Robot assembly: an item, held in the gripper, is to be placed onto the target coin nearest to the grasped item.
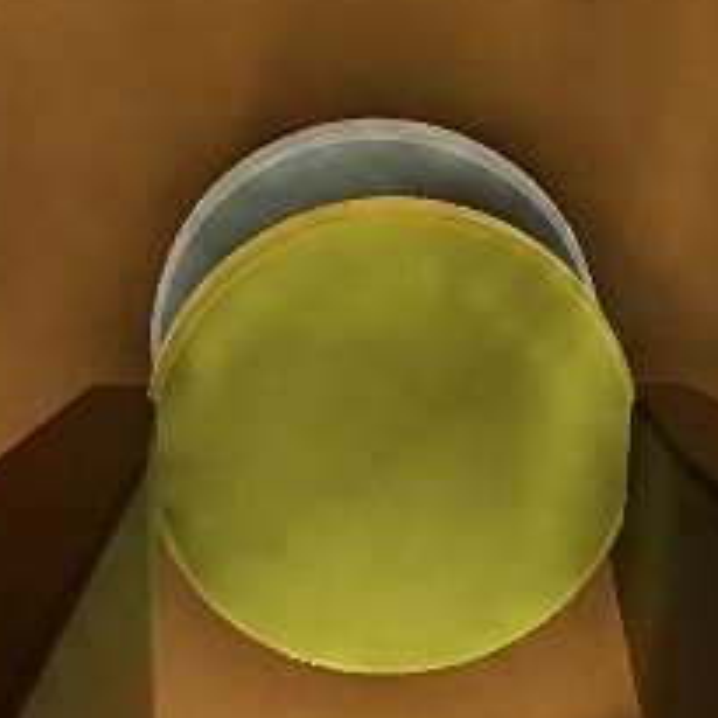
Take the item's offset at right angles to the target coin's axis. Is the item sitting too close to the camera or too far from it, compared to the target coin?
Too far
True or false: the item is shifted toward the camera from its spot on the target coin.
False
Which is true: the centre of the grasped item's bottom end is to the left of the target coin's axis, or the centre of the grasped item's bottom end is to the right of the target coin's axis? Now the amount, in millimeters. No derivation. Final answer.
1 mm right
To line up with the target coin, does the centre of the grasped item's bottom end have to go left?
Yes
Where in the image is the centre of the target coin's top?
(374,349)
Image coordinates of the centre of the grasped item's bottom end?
(387,428)
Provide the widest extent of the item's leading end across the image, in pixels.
484
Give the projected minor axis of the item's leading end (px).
447
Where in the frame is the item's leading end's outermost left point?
(145,438)
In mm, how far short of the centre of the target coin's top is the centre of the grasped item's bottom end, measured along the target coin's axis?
9 mm
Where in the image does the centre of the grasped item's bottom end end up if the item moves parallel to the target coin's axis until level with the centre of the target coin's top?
(386,375)
